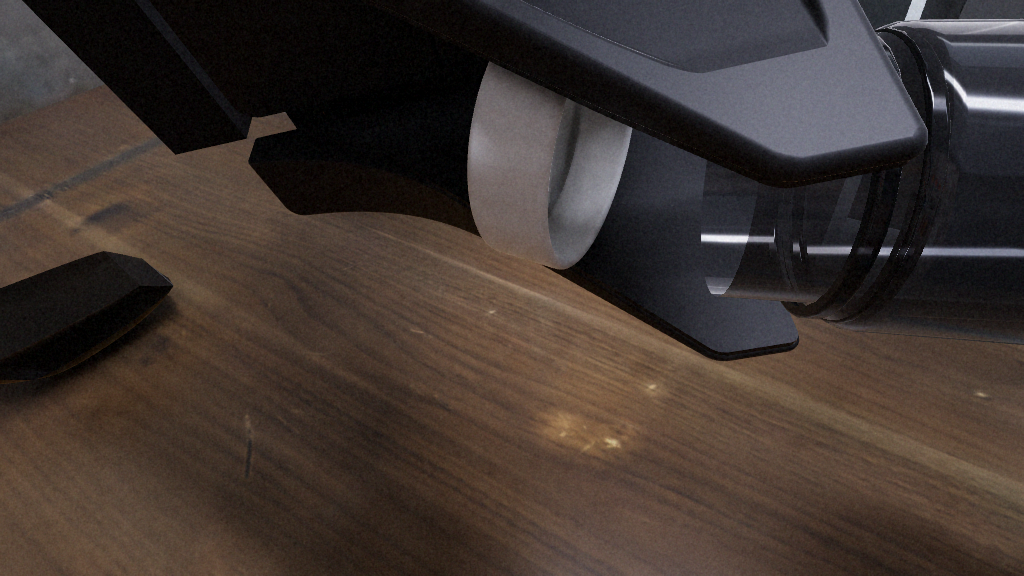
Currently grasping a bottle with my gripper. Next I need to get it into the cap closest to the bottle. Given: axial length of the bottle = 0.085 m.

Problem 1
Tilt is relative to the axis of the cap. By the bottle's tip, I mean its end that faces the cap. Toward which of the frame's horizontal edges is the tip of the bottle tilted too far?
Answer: Toward the bottom edge
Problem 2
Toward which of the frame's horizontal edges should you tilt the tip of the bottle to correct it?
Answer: Toward the top edge
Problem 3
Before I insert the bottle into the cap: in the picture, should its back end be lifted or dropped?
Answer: Dropped
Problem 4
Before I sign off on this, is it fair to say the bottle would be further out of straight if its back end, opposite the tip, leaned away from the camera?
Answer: Yes
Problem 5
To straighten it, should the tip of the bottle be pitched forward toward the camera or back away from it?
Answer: The tip should be pitched back away from the camera.
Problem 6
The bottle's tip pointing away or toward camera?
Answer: toward
